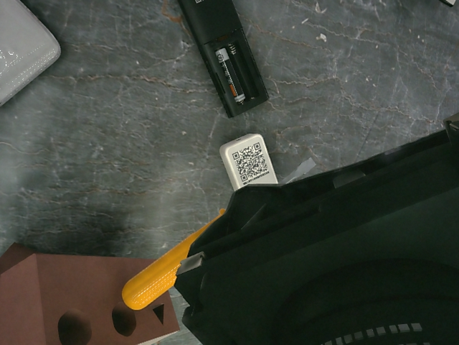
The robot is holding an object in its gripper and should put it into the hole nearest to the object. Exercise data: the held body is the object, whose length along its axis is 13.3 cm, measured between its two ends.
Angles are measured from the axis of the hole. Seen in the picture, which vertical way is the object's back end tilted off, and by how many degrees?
Up, 9°
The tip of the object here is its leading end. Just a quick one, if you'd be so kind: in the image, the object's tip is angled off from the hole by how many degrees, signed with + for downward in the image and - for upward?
+9°
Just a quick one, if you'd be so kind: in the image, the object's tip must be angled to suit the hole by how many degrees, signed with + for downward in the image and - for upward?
-9°
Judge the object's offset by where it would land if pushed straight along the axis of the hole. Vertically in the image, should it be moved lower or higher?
Lower
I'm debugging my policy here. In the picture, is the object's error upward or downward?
Upward
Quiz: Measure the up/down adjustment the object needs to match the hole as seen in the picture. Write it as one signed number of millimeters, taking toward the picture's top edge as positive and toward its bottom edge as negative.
-8 mm
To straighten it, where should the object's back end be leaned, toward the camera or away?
It should be leaned toward the camera.
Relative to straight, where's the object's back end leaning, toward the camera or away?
It's leaning away from the camera.
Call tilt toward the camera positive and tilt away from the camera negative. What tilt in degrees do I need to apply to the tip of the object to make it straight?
-18°
